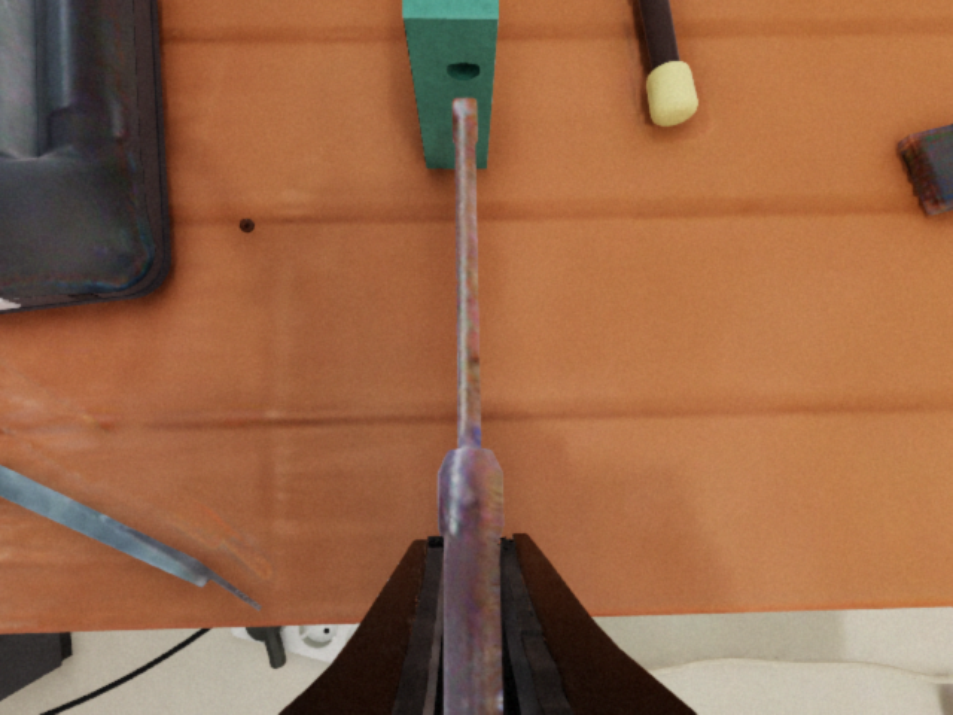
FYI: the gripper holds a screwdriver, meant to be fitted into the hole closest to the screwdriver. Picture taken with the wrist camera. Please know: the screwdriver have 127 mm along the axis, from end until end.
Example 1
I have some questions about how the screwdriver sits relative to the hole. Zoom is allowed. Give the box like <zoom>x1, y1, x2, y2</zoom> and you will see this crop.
<zoom>330, 0, 590, 260</zoom>
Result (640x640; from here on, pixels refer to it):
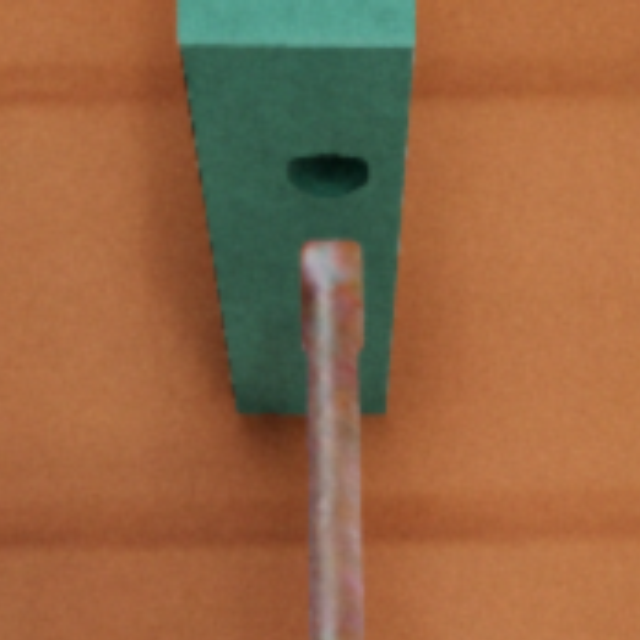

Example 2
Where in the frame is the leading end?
(331, 247)

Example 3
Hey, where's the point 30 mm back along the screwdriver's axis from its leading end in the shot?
(335, 565)

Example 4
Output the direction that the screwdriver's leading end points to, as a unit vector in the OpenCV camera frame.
[-0.02, -0.97, 0.24]

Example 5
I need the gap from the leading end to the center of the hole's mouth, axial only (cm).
0.76 cm

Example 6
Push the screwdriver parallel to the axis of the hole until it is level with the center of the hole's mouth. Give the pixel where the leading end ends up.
(330, 165)

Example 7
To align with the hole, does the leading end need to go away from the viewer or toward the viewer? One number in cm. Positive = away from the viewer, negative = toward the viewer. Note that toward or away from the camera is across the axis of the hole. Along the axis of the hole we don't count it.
0.15

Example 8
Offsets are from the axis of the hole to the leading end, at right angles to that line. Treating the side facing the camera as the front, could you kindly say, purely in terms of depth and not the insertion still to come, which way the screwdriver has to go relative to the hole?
Toward the back

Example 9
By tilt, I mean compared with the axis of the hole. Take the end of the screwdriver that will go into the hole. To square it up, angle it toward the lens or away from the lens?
Toward the lens

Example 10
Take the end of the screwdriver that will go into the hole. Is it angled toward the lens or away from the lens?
Away from the lens

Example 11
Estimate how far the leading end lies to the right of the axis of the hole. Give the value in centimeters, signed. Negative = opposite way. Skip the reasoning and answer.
0.02
